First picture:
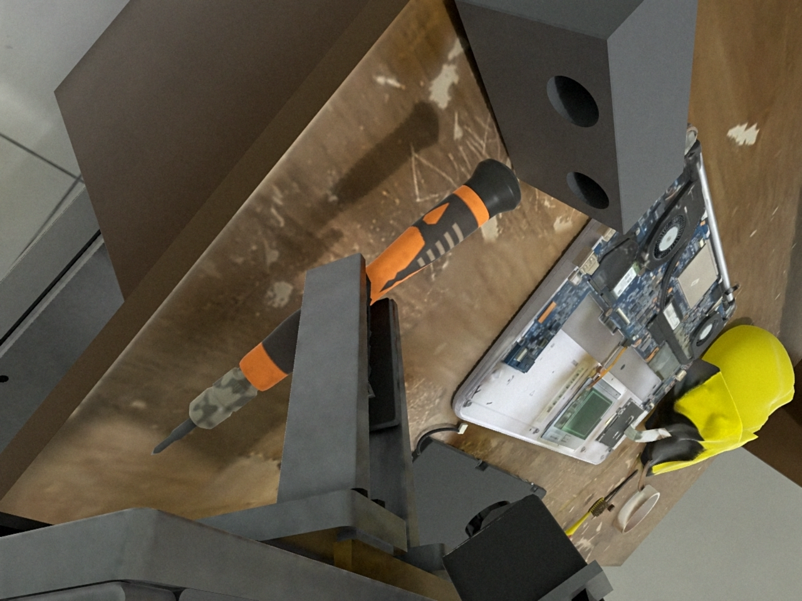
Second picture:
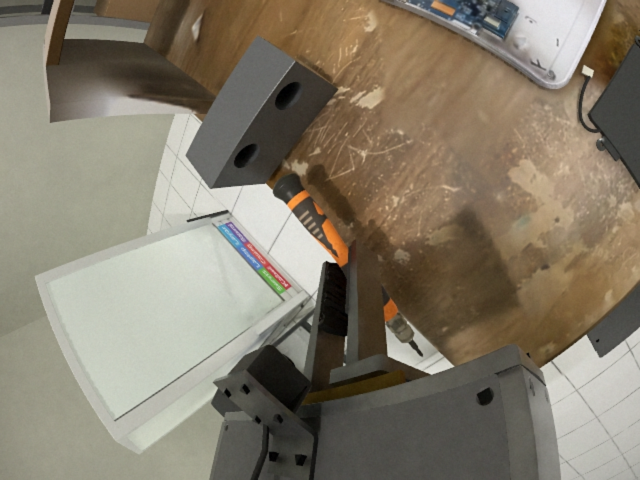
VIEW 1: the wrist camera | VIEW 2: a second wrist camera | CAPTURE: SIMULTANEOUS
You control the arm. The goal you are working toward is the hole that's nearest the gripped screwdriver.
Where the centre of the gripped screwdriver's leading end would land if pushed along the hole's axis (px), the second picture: (253,149)
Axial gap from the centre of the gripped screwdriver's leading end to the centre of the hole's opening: 30 mm
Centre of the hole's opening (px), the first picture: (572,102)
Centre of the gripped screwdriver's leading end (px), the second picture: (280,178)
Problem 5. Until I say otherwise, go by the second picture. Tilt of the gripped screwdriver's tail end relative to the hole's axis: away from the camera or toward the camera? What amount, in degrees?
Away, 8°
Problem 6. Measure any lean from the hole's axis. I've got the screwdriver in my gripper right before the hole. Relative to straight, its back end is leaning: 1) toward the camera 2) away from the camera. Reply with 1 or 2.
2
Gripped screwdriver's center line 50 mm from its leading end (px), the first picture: (399,261)
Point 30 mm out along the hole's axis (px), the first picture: (512,165)
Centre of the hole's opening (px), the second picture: (247,156)
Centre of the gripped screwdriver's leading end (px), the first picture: (510,175)
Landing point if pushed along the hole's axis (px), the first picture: (569,113)
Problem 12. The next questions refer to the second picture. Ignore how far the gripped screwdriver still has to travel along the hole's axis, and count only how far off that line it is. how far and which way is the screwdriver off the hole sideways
6 mm right
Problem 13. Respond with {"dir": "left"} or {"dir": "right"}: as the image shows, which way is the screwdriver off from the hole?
{"dir": "right"}
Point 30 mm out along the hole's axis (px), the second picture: (273,185)
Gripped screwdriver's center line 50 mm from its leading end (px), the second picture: (329,239)
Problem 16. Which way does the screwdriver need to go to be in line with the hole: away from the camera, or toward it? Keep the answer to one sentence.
It needs to go away from the camera.
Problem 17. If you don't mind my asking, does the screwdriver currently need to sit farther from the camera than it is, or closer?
farther
